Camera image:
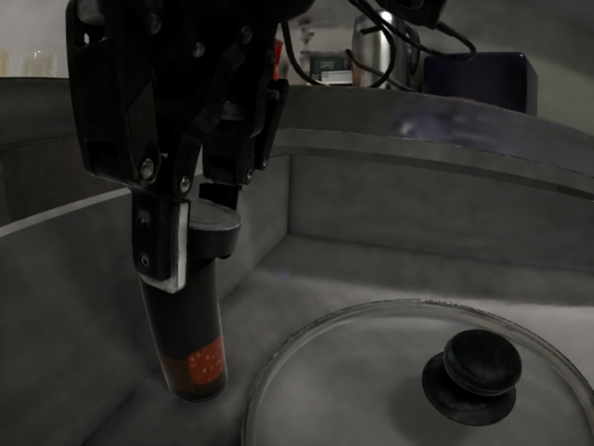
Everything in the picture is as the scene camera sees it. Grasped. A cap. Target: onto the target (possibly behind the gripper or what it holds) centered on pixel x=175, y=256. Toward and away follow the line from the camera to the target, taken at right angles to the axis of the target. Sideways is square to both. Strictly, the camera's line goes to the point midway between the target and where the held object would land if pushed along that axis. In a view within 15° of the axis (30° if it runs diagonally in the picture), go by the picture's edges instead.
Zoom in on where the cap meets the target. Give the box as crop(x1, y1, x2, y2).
crop(110, 120, 360, 370)
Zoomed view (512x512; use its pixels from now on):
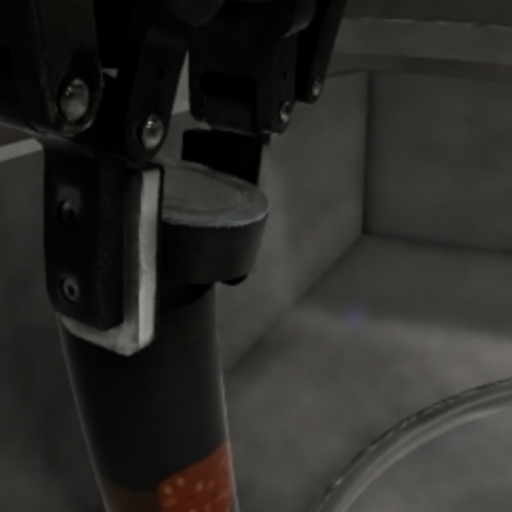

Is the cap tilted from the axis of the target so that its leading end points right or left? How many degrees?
Left, 13°

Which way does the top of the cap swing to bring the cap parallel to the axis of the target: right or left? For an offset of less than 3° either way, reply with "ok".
Left

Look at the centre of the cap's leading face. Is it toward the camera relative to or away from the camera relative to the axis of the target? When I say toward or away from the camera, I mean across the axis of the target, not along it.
Toward

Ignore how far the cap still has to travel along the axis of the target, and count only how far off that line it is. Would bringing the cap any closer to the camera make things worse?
Yes
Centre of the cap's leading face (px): (169, 240)
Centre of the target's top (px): (132, 280)
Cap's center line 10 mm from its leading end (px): (177, 197)
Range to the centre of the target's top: 14.6 cm
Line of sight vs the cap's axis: 67°
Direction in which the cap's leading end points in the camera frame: [-0.27, 0.92, 0.27]
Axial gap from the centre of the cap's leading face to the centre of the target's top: 12.7 mm
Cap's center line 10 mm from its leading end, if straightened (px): (166, 196)
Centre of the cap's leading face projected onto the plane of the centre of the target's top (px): (174, 292)
